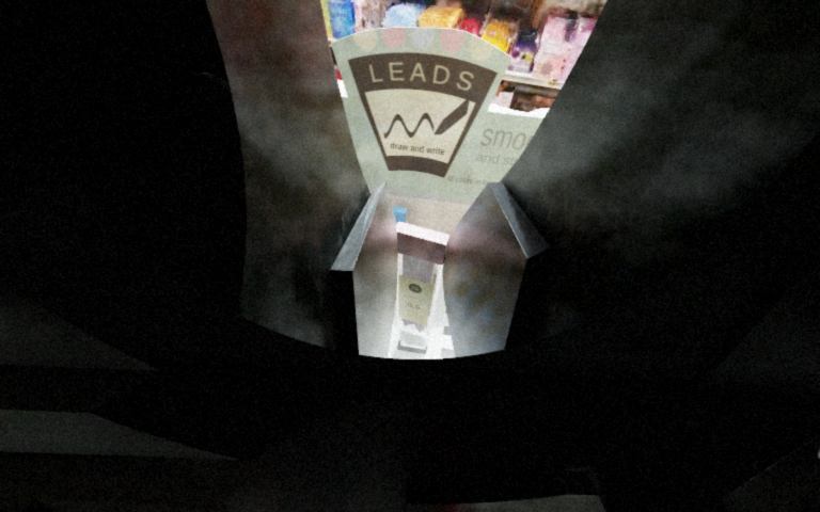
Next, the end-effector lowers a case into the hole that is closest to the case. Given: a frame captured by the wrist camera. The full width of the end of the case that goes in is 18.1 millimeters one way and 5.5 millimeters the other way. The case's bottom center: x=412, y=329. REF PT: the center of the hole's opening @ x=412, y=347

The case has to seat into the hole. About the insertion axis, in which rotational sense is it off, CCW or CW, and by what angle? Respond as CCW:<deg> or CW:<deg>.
CW:9
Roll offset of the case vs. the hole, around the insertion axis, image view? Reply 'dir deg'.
cw 9
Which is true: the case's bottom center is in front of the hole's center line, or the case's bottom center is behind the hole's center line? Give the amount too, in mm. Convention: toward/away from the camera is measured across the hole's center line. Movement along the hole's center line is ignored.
Behind, 0.2 mm
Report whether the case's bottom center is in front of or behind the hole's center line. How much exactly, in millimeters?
Behind, 0.2 mm
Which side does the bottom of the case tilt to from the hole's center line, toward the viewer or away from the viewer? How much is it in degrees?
Toward, 3 degrees
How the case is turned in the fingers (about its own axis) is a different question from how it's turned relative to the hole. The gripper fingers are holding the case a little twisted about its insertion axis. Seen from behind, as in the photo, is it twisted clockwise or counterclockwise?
Clockwise
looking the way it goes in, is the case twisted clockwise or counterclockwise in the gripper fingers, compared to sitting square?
clockwise
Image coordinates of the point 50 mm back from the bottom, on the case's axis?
x=417, y=274
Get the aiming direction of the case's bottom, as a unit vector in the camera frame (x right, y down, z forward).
[-0.03, 0.63, 0.78]
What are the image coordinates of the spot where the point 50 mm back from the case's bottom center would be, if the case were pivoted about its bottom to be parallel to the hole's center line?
x=416, y=280
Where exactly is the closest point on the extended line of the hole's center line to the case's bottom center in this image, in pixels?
x=413, y=330
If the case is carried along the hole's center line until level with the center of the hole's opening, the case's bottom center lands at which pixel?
x=411, y=346
